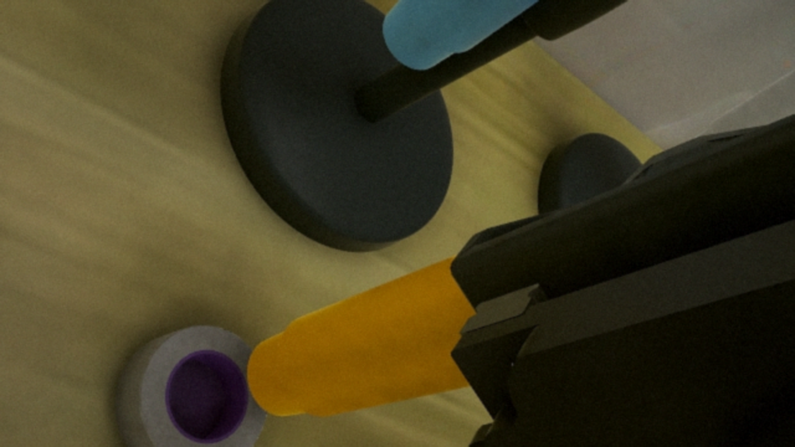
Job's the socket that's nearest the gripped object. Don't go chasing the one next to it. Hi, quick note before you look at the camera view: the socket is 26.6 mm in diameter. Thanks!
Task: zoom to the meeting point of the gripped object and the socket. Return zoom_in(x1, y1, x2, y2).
zoom_in(80, 47, 480, 447)
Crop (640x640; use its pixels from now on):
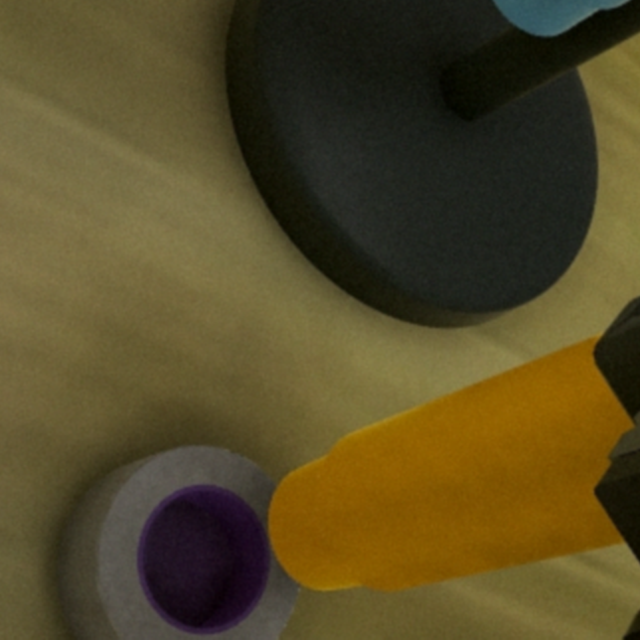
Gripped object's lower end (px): (317, 528)
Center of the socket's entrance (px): (206, 558)
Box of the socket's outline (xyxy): [143, 490, 265, 628]
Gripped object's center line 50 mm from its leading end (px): (499, 472)
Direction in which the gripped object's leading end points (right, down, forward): [-0.72, 0.31, 0.63]
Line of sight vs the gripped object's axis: 40°

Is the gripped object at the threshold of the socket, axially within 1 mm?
No
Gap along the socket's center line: 0.0167 m
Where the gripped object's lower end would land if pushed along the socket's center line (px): (271, 538)
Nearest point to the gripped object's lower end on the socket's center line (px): (250, 548)
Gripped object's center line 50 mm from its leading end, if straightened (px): (483, 489)

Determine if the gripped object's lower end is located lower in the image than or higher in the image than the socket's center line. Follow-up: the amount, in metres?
Higher, 0.0010 m

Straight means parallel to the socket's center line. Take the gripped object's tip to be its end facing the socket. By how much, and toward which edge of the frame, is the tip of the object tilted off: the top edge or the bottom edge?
3° toward the bottom edge

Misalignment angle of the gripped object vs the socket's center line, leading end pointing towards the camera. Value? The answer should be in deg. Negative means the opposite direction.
5

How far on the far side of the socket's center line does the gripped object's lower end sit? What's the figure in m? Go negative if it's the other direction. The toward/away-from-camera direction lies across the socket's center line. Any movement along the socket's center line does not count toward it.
0.0154
